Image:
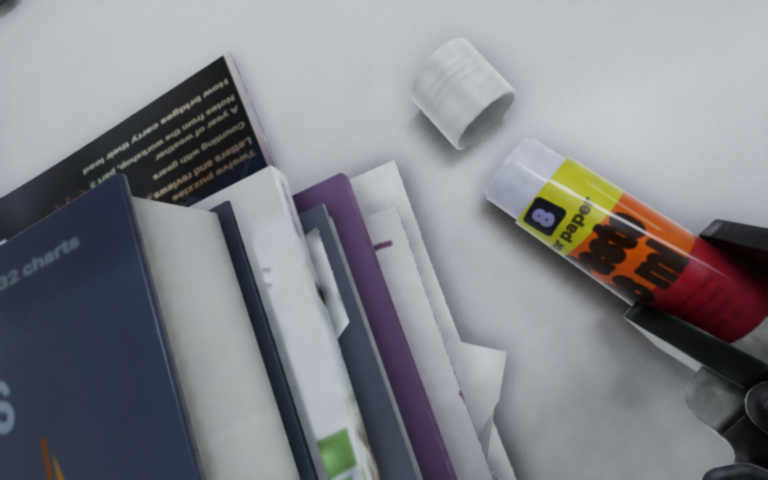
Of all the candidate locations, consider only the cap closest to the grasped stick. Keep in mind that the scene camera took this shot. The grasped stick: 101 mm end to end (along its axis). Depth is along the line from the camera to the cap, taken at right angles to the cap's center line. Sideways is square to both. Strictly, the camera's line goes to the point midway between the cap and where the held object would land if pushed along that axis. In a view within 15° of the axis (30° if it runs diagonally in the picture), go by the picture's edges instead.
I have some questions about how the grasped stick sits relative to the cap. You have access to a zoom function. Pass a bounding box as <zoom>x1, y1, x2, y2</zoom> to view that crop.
<zoom>368, 80, 768, 480</zoom>
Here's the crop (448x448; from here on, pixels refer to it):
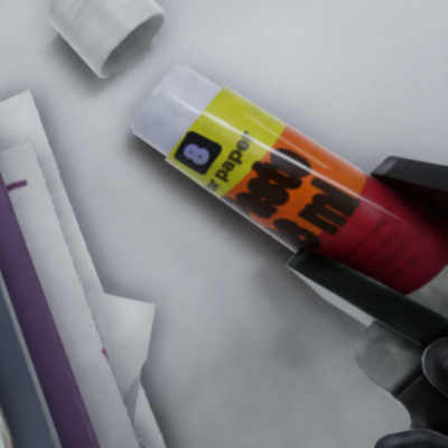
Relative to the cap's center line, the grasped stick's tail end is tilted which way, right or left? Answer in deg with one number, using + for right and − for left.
13
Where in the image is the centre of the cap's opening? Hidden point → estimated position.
(131, 47)
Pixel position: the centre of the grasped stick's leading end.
(153, 97)
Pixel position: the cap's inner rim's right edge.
(164, 16)
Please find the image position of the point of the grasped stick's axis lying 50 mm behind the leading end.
(289, 188)
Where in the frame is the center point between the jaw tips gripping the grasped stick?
(352, 230)
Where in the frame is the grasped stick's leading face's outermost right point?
(177, 65)
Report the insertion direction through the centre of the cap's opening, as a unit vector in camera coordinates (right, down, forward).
[-0.59, -0.78, 0.20]
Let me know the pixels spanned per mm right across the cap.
3.2
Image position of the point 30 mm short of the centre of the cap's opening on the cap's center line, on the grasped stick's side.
(191, 111)
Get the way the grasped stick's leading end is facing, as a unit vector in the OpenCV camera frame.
[-0.74, -0.62, 0.27]
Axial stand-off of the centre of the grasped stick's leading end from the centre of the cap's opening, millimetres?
18 mm
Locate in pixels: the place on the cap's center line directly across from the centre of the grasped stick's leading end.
(166, 85)
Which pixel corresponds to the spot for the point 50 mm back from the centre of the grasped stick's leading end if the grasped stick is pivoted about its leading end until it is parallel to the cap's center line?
(259, 213)
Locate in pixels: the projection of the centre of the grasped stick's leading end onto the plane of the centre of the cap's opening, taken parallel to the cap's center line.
(118, 59)
